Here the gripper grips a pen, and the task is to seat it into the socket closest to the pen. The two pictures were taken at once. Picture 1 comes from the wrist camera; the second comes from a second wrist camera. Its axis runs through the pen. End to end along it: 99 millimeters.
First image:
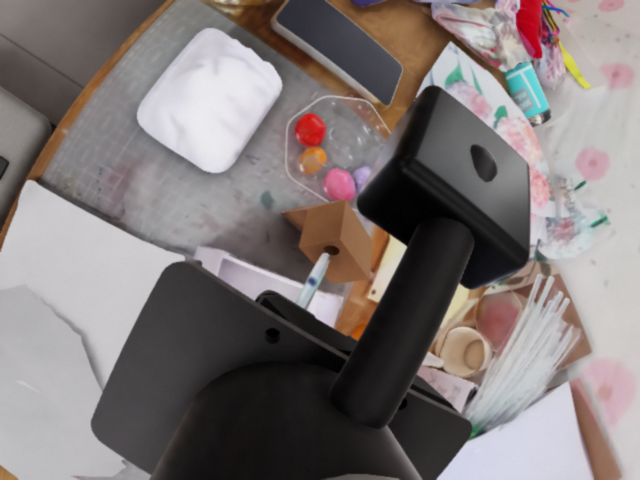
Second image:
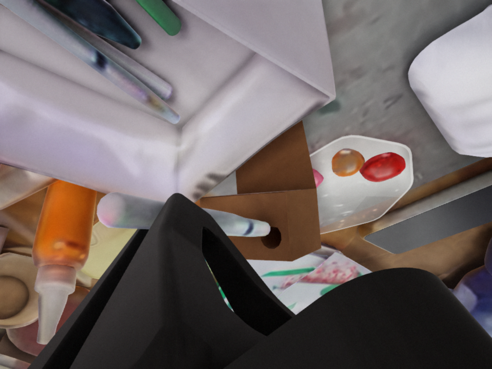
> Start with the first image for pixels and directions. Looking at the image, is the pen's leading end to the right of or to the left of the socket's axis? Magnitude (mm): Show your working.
Leading end at (327, 255), socket at (331, 250)
Gap along the axis ≈ 1.7 mm
Pushed straight in, it lands at (327, 252)
Its miss has a component of 3.3 px left
Scale that way ≈ 1.49 px/mm
Offset = 3.3 / 1.49 = 2.2 mm
=> left, 2.2 mm
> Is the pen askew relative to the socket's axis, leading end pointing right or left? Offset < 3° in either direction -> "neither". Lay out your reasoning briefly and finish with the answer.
Leading end at (327, 255)
30 mm back along its center line: (309, 289)
If it were straight, that would be at (319, 293)
The difference has a component of 11.1 px left
At about 1.6 px/mm, that's 11.1 / 1.6 = 6.9 mm
Its rear end leans asin(6.9 / 30) = 13° that way, so its leading end points right
=> right
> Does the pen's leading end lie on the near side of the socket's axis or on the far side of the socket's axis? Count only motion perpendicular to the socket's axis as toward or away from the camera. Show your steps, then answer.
The first image: leading end at (327, 255), socket at (331, 250)
The second image: leading end at (264, 228), socket at (270, 236)
Let g be the gap along the axis, d the offset away from the first image's camera, and s the offset to the right in the first image
s ≈ -2.2 mm
In the first image it looks 3.5 mm out along the axis: 0.82 g + 0.58 d = 3.5
In the second image it looks -4.1 mm across the axis (down is positive): -0.74 d + 0.67 s = -4.1
Solving: g = 1.8 mm, d = 3.5 mm
=> far side
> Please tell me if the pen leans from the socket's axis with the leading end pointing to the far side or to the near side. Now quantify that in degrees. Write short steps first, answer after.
Leading end at (327, 255)
30 mm back along its center line: (309, 289)
If it were straight, that would be at (319, 293)
The difference has a component of 1.1 px to the near side
At about 0.74 px/mm, that's 1.1 / 0.74 = 1.5 mm
Its rear end leans asin(1.5 / 30) = 3° that way, so its leading end points to the far side
=> far side, 3°
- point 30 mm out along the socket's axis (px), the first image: (324, 289)
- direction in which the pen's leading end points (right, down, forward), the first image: [0.38, -0.69, 0.61]
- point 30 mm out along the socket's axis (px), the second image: (233, 247)
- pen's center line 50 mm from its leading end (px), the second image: (212, 222)
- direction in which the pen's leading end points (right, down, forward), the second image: [0.40, 0.15, 0.90]
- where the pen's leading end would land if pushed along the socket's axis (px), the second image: (266, 228)
